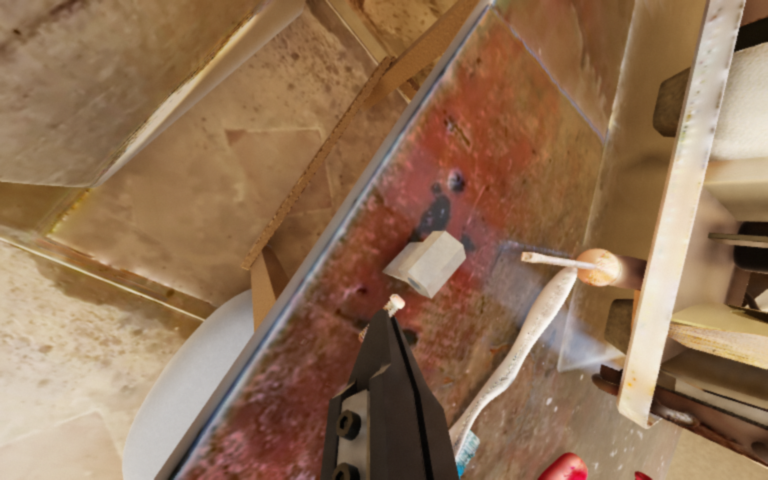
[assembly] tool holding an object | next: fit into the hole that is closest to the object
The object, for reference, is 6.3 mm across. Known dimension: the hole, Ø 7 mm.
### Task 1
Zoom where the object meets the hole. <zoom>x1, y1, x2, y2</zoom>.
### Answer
<zoom>360, 260, 460, 360</zoom>
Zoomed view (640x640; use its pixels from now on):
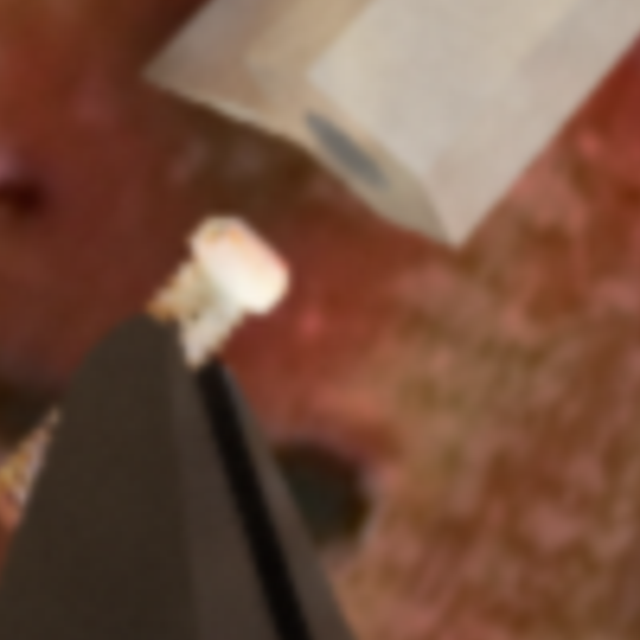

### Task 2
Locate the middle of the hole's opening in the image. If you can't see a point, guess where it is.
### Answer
(346, 151)

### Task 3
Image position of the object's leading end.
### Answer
(259, 240)

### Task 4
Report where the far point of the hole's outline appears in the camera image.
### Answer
(338, 160)

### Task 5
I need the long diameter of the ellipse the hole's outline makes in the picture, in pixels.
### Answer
115

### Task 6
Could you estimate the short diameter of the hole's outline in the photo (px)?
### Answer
25

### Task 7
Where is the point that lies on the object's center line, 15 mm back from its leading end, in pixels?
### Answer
(100, 417)

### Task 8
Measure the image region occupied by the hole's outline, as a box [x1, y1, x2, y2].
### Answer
[304, 111, 390, 191]

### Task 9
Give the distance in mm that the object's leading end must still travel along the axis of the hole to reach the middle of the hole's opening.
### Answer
7.4 mm

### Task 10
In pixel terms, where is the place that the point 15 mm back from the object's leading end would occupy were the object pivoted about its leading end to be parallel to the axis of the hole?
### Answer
(94, 424)

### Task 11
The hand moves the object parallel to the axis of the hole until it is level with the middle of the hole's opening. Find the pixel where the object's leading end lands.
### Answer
(337, 154)

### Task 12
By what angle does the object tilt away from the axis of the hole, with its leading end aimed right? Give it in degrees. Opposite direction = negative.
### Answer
0.1

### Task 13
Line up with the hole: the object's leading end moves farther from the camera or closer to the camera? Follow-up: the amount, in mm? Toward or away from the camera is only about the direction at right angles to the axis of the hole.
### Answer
2.5 mm closer

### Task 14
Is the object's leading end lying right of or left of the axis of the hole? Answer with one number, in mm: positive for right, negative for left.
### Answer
-0.3

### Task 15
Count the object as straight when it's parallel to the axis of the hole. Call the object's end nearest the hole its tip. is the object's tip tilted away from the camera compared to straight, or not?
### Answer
no

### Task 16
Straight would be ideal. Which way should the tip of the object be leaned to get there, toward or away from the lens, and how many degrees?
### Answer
Away from the lens, 16.4°
